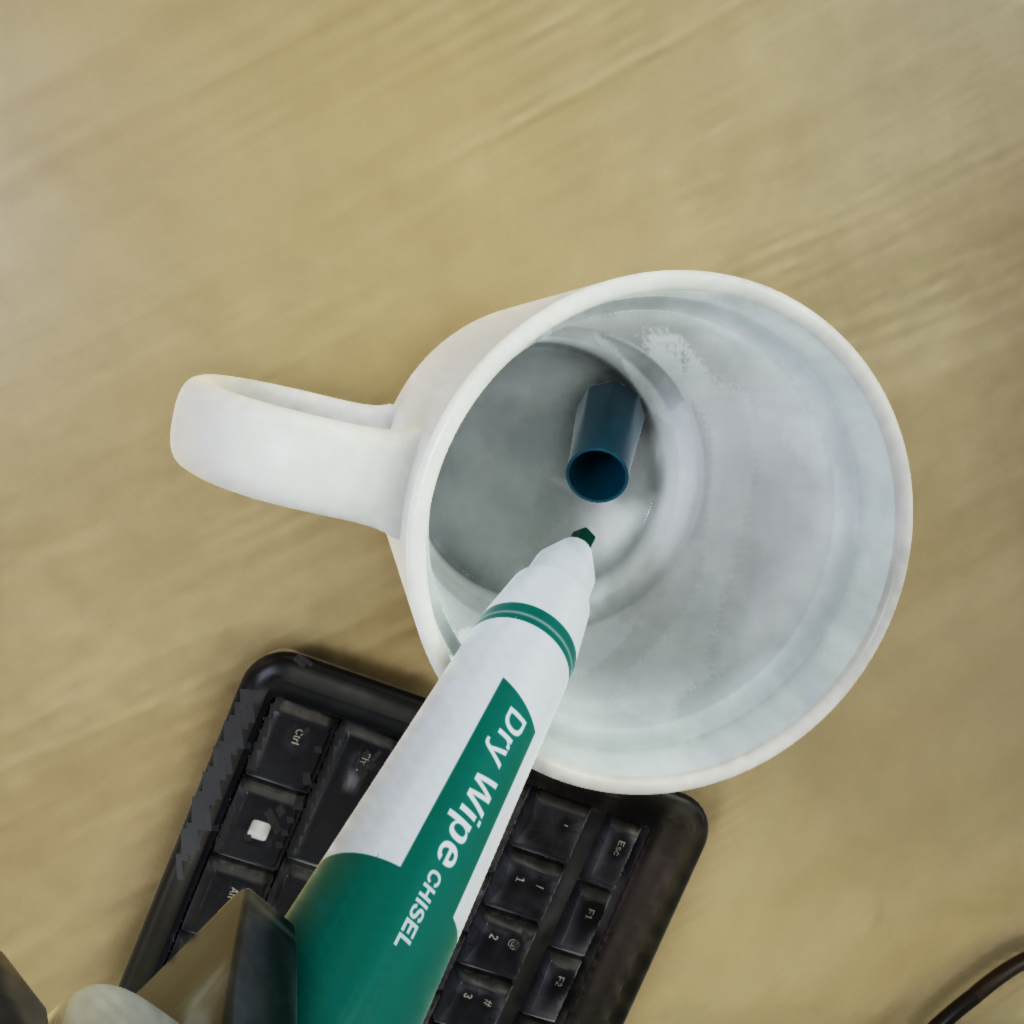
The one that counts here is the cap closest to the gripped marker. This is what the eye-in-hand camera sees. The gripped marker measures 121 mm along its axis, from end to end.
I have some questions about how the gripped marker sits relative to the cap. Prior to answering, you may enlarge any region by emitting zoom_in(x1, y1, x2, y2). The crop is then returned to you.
zoom_in(470, 380, 720, 630)
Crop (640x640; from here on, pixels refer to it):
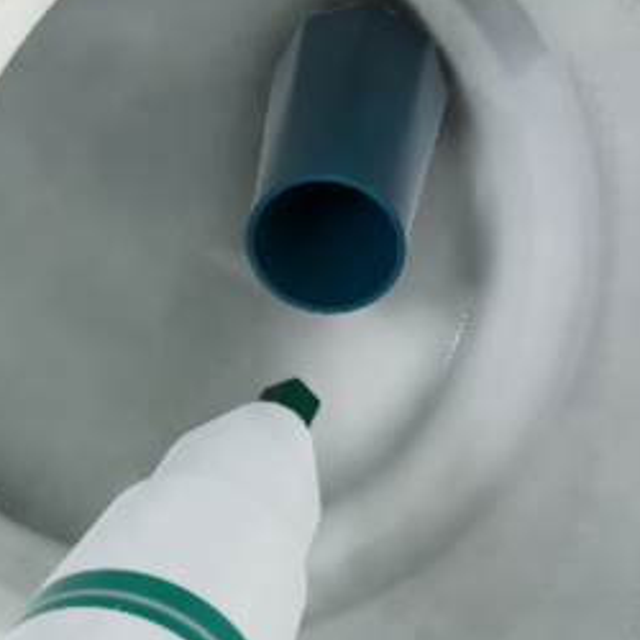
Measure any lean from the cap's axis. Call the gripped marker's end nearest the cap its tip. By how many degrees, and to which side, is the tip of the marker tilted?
9° to the right
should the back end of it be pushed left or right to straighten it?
right
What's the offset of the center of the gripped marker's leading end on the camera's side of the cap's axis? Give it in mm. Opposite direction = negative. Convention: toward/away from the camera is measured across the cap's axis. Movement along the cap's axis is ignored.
+3
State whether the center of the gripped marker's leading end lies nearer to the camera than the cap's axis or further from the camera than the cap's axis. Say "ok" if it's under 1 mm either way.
nearer
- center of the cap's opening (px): [325, 245]
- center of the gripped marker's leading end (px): [288, 393]
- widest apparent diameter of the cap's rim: 146 px
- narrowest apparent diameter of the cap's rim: 125 px
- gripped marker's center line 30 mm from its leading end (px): [167, 617]
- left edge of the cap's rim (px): [254, 230]
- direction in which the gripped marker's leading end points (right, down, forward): [0.34, -0.48, 0.81]
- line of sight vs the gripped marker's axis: 35°
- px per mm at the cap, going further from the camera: 9.7
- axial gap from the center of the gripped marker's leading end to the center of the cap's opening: 29 mm
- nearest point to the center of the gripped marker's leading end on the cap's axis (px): [285, 425]
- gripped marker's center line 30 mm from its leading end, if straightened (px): [234, 637]
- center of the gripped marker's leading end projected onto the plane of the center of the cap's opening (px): [328, 215]
